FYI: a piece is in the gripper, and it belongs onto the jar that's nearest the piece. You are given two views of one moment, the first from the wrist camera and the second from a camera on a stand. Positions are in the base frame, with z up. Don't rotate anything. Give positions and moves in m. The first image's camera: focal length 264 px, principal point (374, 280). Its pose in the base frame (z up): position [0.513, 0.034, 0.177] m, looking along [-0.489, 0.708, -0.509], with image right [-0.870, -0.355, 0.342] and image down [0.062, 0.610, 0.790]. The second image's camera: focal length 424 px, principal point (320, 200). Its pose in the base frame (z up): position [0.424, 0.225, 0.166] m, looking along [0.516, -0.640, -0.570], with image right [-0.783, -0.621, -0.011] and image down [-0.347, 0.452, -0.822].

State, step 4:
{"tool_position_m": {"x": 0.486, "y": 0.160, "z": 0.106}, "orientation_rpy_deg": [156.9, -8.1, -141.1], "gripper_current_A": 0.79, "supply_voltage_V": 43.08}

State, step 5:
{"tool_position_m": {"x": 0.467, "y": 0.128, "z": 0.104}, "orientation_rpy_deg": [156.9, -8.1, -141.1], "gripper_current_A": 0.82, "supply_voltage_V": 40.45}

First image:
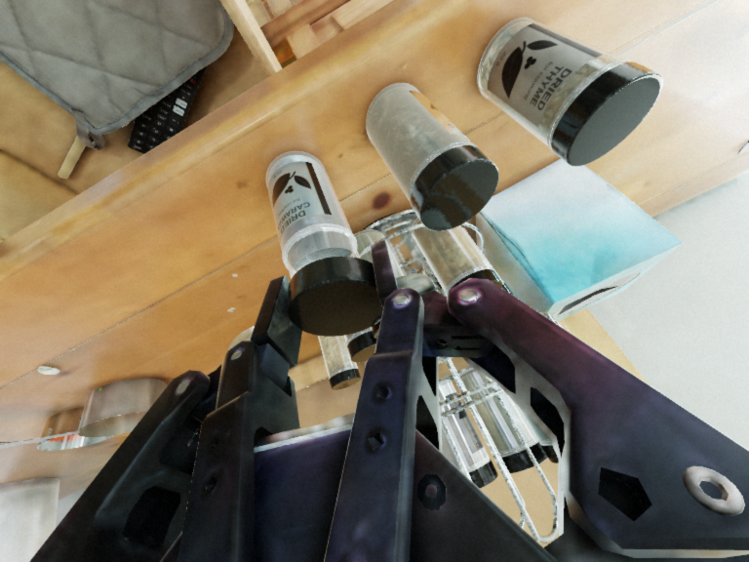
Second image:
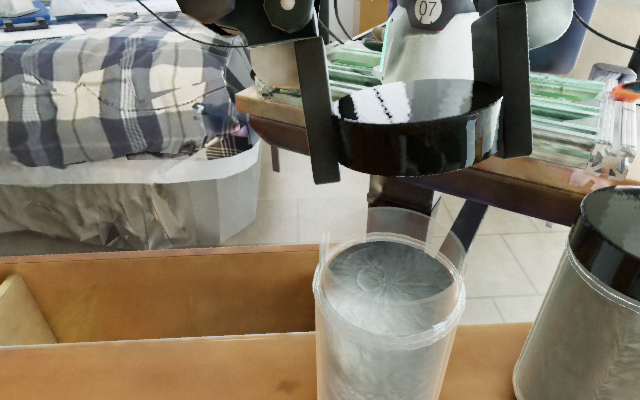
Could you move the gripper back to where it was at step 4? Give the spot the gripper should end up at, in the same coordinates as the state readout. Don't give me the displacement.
{"x": 0.486, "y": 0.160, "z": 0.106}
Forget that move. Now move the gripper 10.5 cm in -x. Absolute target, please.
{"x": 0.362, "y": 0.128, "z": 0.104}
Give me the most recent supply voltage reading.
40.45 V
